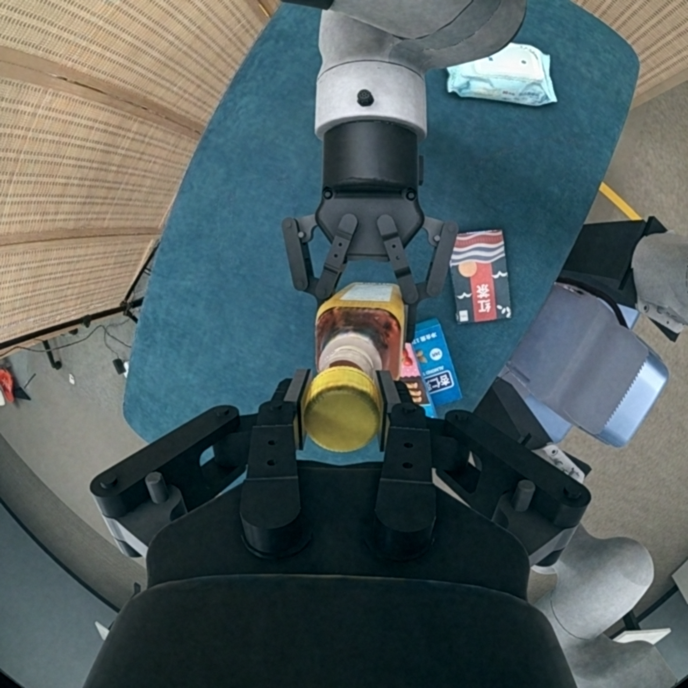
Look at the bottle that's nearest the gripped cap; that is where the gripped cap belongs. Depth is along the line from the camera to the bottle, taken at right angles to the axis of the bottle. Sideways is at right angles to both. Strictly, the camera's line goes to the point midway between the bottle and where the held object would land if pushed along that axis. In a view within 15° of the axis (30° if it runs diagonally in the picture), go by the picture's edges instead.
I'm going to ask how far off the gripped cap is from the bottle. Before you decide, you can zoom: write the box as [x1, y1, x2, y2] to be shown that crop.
[290, 330, 400, 440]
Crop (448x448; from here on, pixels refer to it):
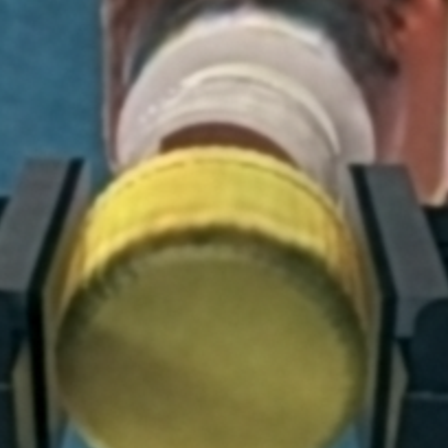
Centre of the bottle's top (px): [219, 208]
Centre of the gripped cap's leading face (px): [214, 272]
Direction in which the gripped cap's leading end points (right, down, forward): [0.01, -0.34, 0.94]
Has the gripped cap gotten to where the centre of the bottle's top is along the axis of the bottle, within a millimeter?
No
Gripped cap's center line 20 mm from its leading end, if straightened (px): [180, 358]
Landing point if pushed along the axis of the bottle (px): [232, 227]
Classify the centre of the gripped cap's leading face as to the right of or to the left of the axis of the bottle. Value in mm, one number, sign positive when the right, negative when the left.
2
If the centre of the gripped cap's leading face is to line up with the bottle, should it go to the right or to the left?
Left
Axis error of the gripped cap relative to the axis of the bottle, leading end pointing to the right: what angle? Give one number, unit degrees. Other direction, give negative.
-10
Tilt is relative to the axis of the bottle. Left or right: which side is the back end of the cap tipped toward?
Right
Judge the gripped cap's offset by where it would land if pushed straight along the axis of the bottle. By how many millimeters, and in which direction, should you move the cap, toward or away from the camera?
2 mm toward the camera
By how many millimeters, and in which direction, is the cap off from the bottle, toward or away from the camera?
2 mm away from the camera
